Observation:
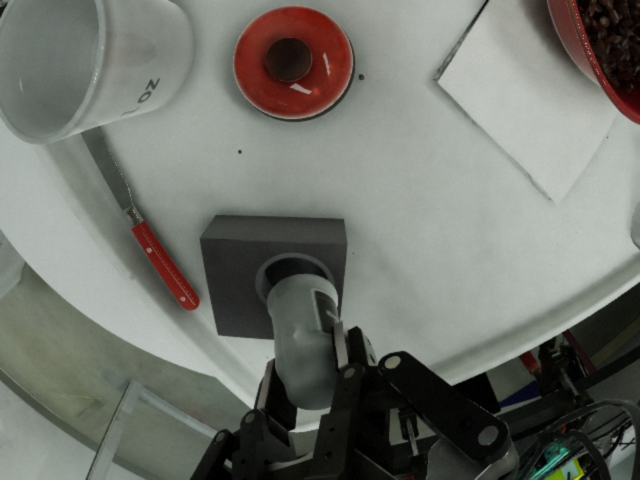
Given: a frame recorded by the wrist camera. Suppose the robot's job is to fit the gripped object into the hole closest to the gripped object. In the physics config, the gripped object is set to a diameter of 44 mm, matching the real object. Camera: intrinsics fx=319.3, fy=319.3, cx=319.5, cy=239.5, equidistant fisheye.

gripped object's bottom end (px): (302, 301)
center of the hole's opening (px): (294, 287)
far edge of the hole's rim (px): (292, 313)
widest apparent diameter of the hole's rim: 70 px
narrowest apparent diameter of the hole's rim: 55 px
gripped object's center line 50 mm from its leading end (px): (312, 364)
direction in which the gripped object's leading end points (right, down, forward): [-0.14, -0.50, 0.85]
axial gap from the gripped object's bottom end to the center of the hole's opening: 11.4 mm
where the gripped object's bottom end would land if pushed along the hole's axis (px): (303, 290)

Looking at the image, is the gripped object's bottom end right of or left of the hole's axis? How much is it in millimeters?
right, 5.8 mm

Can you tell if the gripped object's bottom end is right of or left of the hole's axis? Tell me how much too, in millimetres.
right, 5.8 mm

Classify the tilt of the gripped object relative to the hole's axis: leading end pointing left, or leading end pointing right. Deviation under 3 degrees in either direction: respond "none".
left

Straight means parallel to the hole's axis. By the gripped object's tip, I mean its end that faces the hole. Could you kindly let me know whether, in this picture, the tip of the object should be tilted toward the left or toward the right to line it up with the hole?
The tip should be tilted toward the right.

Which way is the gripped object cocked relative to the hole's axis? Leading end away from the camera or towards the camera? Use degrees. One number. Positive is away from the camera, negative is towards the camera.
-1
